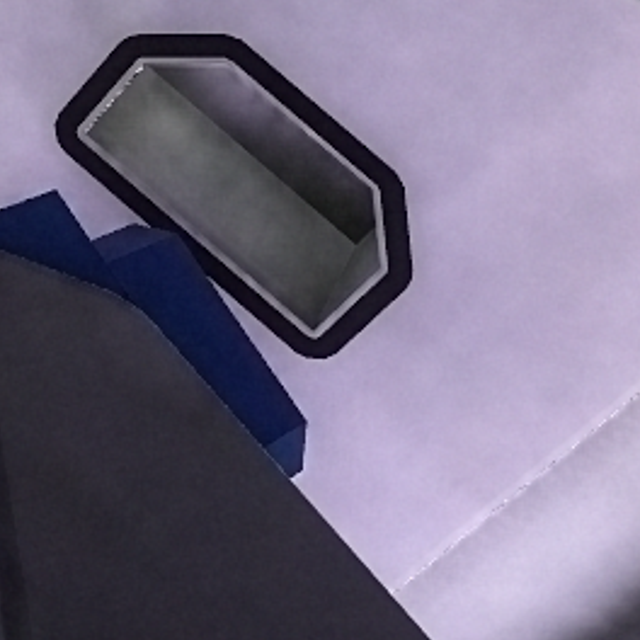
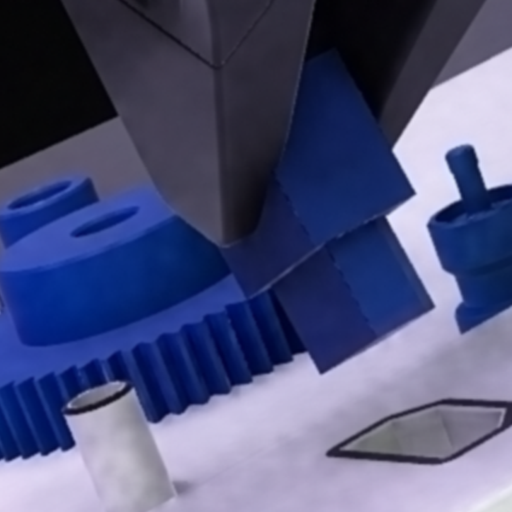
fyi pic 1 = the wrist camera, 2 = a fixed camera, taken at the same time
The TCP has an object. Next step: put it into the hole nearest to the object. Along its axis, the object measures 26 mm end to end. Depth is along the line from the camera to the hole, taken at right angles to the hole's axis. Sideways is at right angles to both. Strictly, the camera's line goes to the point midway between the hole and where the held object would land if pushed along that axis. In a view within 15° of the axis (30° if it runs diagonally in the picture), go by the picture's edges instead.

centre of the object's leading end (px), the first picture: (194, 361)
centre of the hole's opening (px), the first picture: (246, 181)
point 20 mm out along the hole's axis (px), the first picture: (141, 342)
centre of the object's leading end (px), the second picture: (380, 339)
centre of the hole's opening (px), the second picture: (431, 429)
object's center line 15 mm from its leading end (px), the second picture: (306, 205)
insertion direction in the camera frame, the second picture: [0.35, 0.87, 0.34]
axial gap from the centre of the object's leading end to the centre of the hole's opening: 12.0 mm
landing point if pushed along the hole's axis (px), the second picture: (421, 449)
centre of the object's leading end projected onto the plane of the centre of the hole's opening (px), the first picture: (252, 264)
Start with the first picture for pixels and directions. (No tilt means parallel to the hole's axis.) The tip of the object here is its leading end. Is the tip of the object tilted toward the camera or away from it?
away
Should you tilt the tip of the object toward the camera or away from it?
toward
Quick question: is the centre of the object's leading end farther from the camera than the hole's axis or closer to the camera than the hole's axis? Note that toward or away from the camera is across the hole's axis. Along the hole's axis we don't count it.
farther
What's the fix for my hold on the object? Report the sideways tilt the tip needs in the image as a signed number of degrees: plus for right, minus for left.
-17°
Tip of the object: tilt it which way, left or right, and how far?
17° to the left
